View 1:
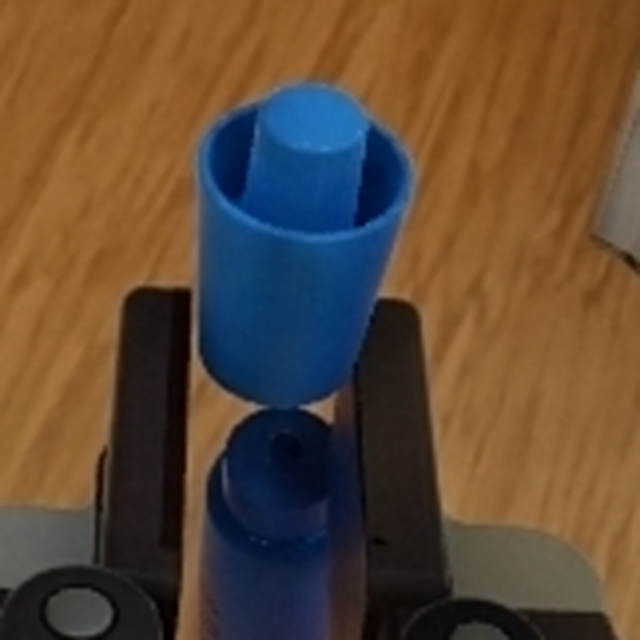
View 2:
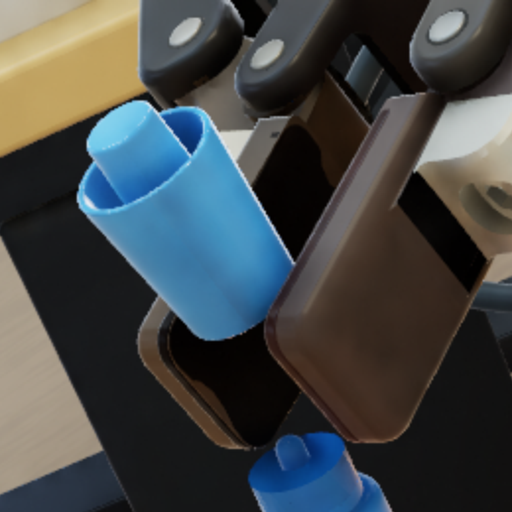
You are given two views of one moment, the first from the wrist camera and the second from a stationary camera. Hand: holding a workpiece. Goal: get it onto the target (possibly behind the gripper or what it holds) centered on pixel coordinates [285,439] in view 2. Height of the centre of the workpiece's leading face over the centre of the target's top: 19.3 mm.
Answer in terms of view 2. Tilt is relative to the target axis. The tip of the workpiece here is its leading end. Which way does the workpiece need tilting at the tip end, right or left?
Left

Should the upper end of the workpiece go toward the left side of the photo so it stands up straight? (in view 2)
No

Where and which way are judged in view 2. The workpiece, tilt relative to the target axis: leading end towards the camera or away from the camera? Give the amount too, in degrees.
5° away

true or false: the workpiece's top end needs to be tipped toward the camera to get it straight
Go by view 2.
false
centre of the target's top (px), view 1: [285, 441]
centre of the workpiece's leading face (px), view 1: [276, 350]
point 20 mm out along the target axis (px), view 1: [296, 332]
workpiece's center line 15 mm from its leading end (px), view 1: [295, 229]
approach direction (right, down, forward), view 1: [0.00, 0.52, 0.85]
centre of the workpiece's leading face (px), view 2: [244, 297]
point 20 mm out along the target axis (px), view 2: [223, 299]
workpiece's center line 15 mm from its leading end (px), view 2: [176, 204]
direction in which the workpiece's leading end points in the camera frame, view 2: [0.54, 0.68, 0.50]
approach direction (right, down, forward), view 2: [0.39, 0.81, 0.45]
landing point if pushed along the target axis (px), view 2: [304, 432]
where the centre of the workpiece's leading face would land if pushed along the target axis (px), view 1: [267, 453]

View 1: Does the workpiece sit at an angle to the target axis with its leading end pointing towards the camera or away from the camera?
towards

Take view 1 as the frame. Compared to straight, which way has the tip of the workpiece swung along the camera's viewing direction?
Toward the camera
